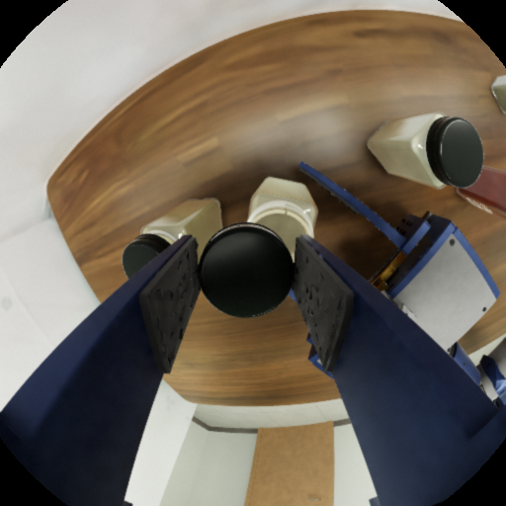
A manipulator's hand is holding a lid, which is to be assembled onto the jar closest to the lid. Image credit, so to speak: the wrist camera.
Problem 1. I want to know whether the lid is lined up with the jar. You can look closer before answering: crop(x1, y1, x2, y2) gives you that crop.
crop(170, 160, 360, 350)
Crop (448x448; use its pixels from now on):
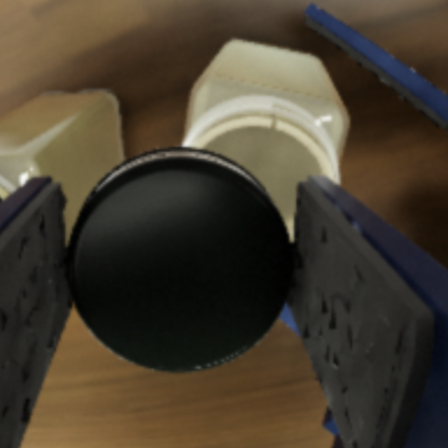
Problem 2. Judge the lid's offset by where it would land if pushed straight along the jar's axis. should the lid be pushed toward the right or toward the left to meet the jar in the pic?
toward the right
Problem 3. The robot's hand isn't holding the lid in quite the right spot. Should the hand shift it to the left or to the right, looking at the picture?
It should shift it to the right.
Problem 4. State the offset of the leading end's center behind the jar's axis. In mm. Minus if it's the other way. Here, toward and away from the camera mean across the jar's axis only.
7.9
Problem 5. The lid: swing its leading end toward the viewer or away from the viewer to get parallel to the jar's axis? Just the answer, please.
Toward
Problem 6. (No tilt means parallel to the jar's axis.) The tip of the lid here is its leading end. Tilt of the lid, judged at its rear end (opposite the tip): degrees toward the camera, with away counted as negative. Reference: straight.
16°
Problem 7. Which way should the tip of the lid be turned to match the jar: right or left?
Right
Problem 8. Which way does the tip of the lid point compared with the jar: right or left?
Left
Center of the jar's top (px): [255, 195]
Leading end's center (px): [179, 253]
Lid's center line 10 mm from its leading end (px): [180, 269]
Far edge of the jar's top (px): [237, 264]
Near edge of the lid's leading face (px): [198, 147]
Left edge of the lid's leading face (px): [74, 231]
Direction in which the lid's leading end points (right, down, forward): [-0.05, -0.23, 0.97]
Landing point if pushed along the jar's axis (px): [193, 213]
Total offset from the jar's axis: 14.7 mm
